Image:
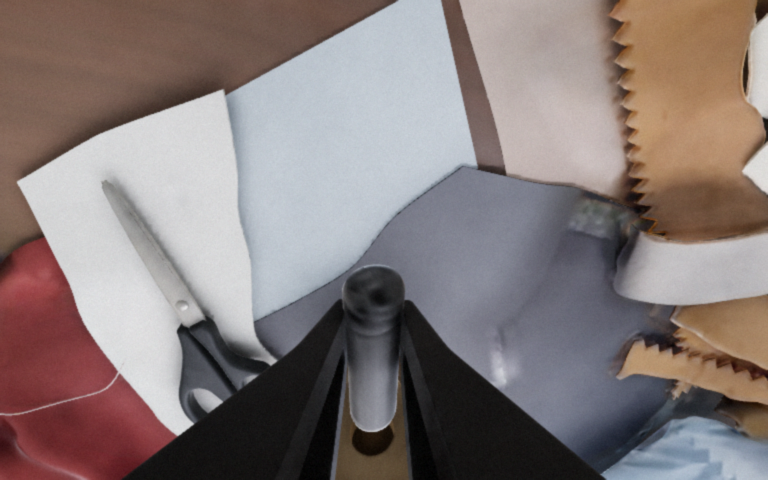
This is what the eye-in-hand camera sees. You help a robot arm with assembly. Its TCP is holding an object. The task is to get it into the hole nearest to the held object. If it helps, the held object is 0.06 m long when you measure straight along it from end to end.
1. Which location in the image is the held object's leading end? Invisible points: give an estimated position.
[372, 415]
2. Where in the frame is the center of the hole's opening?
[372, 430]
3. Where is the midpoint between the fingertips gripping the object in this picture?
[374, 315]
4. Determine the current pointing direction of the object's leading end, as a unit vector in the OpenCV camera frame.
[-0.01, 0.86, 0.51]
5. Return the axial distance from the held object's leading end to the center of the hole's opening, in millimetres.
32.0 mm
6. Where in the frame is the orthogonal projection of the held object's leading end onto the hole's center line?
[369, 404]
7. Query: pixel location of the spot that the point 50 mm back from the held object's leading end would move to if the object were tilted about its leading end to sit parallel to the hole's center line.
[366, 349]
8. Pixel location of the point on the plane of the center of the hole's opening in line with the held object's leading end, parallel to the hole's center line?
[374, 440]
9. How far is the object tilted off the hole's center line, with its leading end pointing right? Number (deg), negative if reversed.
-3
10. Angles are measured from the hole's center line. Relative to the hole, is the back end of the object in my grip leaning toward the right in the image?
Yes
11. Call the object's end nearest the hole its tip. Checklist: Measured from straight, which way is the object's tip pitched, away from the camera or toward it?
The tip is pitched 16° toward the camera.
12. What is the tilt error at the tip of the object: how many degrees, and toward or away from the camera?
16° toward the camera
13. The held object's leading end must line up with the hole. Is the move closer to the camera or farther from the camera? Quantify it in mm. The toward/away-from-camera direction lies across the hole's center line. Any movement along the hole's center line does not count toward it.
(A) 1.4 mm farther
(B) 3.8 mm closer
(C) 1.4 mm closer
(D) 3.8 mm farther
D
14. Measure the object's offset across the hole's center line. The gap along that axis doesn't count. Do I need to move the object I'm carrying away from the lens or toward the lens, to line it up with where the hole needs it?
I need to move it away from the lens.
